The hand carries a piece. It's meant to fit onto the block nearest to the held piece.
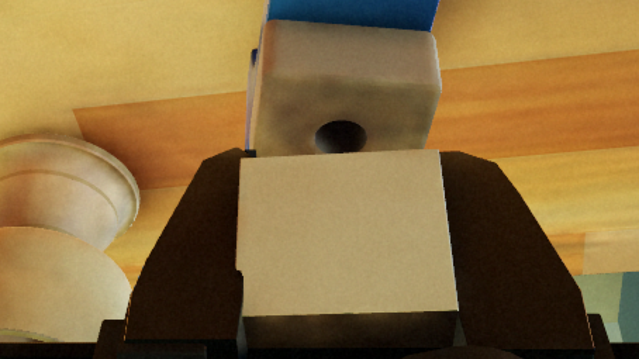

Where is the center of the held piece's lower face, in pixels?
(342, 213)

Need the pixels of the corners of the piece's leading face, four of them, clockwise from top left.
(240, 157), (438, 147), (436, 264), (259, 270)

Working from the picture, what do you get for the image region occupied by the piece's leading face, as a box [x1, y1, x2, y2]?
[240, 147, 438, 270]

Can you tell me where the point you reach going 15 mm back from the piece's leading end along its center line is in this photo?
(345, 291)

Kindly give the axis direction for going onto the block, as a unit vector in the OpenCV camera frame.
[0.07, -0.72, 0.69]

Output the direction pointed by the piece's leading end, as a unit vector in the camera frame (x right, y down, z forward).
[0.07, -0.72, 0.69]

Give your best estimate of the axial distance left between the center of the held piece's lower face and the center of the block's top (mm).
20.3

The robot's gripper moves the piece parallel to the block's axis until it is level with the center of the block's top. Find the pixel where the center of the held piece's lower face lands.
(338, 121)

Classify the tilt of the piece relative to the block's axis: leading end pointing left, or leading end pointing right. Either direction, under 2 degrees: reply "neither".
neither

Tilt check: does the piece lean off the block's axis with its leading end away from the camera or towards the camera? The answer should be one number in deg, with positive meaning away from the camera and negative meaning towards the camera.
0

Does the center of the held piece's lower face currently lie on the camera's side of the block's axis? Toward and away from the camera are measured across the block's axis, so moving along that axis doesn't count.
Yes

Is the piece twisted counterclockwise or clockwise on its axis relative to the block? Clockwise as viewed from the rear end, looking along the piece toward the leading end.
Counterclockwise

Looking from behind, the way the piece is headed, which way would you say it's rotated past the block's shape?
Counterclockwise.

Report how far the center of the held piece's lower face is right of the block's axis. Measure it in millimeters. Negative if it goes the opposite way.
-0.2
